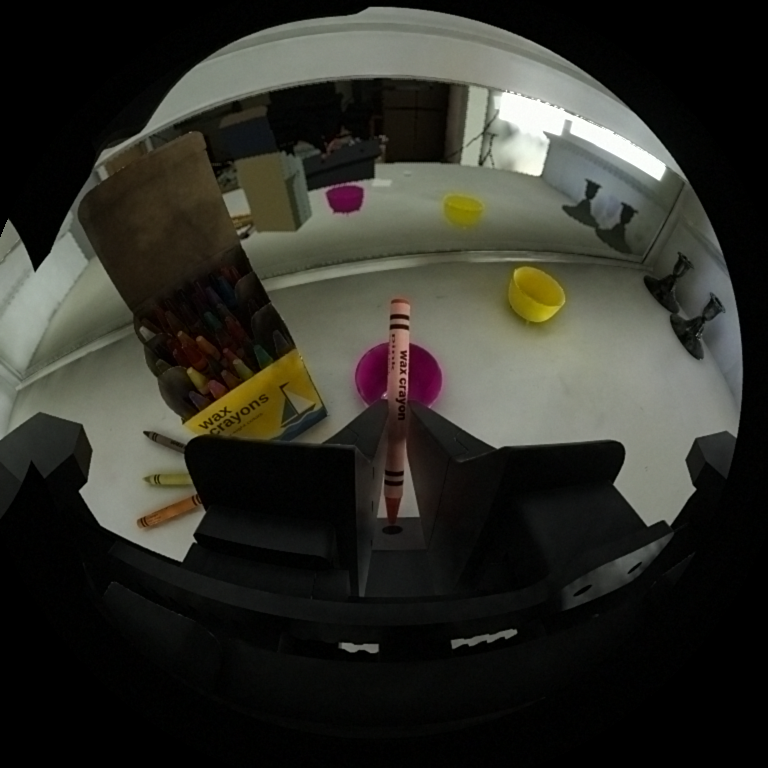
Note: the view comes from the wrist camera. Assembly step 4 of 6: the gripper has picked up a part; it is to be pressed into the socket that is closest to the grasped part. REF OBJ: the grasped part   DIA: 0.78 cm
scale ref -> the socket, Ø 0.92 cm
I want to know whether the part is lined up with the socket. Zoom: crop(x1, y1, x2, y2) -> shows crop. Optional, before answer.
crop(340, 470, 440, 570)
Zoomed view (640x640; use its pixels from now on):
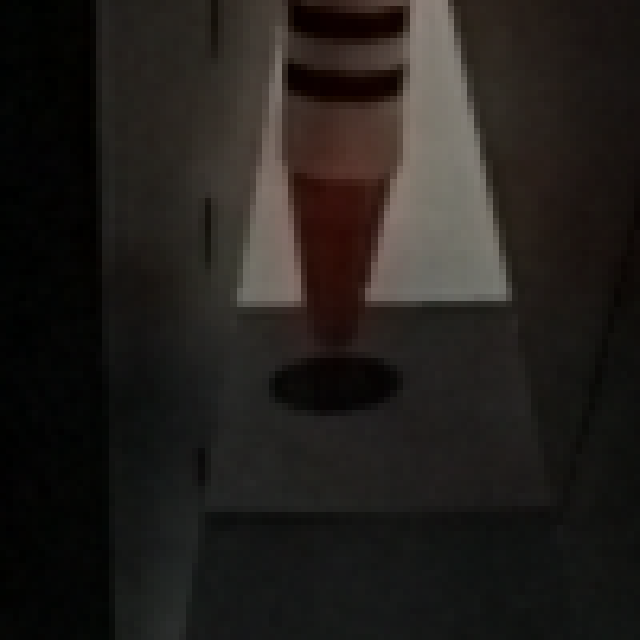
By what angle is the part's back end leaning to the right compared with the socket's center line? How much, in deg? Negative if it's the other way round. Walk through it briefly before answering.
Leading end at (331, 341)
20 mm back along its center line: (345, 61)
If it were straight, that would be at (315, 60)
The difference has a component of 29.6 px to the right
At about 15.9 px/mm, that's 29.6 / 15.9 = 1.9 mm
Its back end leans asin(1.9 / 20) = 5° that way, so its leading end points to the left
Answer: +5
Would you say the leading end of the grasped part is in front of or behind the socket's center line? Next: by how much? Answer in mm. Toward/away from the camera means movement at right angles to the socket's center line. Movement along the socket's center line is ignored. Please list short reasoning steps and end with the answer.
Leading end at (331, 341), socket at (335, 383)
Gap along the axis ≈ 5.2 mm
Pushed straight in, it lands at (335, 408)
Its miss has a component of 24.9 px toward the viewer
Scale that way ≈ 6.54 px/mm
Offset = 24.9 / 6.54 = 3.8 mm
Answer: In front, 3.8 mm
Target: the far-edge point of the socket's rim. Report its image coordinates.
(333, 355)
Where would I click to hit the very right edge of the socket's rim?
(402, 379)
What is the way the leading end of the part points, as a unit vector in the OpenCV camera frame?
[-0.04, 1.00, -0.03]
